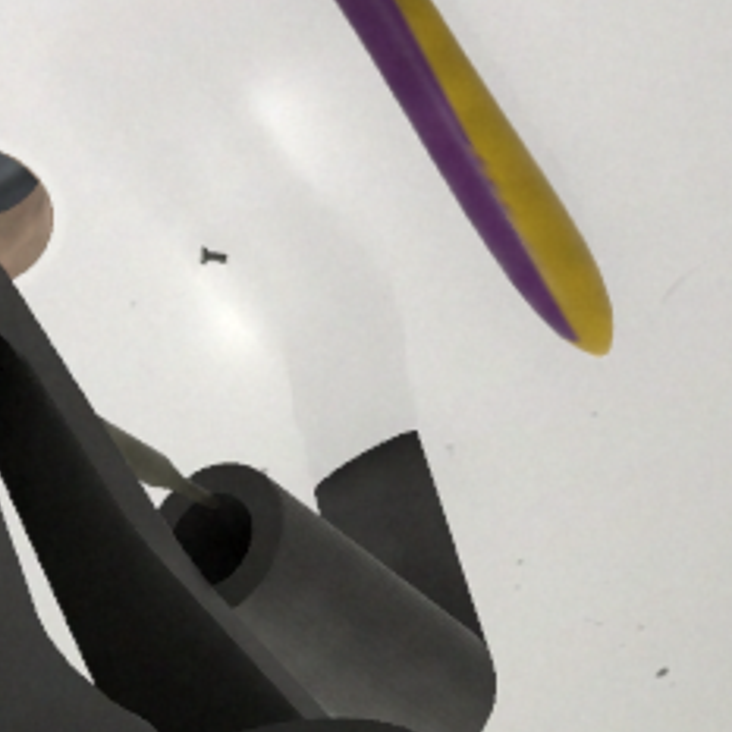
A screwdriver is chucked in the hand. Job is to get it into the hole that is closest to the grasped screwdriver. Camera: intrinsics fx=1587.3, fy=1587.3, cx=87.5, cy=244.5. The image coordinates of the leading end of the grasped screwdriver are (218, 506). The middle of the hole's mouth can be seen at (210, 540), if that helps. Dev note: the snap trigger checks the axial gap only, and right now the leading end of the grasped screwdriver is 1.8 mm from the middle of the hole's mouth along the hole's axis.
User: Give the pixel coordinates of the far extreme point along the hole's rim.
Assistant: (179, 518)

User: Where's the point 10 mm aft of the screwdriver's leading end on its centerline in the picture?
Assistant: (166, 476)

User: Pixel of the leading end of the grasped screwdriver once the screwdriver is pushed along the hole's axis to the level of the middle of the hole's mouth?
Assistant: (227, 512)

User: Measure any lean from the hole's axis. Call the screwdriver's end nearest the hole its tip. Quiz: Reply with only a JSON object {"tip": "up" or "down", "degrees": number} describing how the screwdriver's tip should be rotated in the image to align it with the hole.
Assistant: {"tip": "down", "degrees": 3}

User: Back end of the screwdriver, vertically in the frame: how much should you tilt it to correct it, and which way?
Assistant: 3°, up

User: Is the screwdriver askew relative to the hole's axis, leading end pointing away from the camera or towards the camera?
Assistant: away
